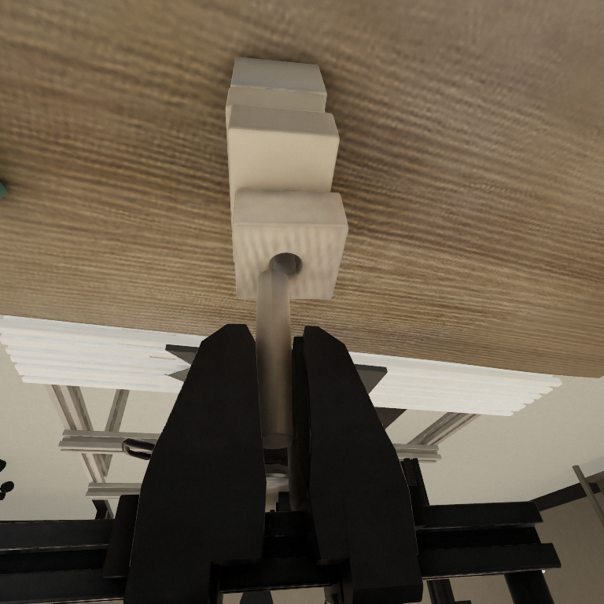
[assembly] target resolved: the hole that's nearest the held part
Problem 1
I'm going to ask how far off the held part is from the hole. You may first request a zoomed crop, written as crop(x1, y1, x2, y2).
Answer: crop(200, 230, 350, 380)
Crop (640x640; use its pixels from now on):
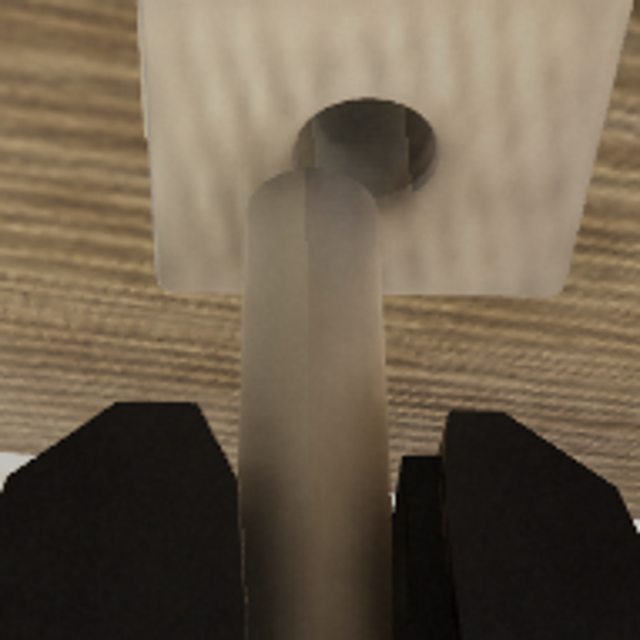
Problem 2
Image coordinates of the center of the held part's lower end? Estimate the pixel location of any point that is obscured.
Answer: (311, 212)
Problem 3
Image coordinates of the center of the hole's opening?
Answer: (366, 157)
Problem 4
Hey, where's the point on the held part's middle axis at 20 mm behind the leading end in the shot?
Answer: (314, 448)
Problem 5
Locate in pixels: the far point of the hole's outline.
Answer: (367, 208)
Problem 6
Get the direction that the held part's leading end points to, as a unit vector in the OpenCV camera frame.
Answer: [-0.06, -0.76, 0.65]
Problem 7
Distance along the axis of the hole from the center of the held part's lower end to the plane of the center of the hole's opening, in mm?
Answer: 0 mm
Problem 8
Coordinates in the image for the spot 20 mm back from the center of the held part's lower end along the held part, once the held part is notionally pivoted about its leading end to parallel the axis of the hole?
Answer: (315, 446)
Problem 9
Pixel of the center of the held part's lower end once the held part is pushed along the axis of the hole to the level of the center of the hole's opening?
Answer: (311, 210)
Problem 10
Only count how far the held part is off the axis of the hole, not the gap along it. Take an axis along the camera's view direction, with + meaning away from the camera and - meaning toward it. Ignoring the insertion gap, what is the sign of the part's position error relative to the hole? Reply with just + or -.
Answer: +
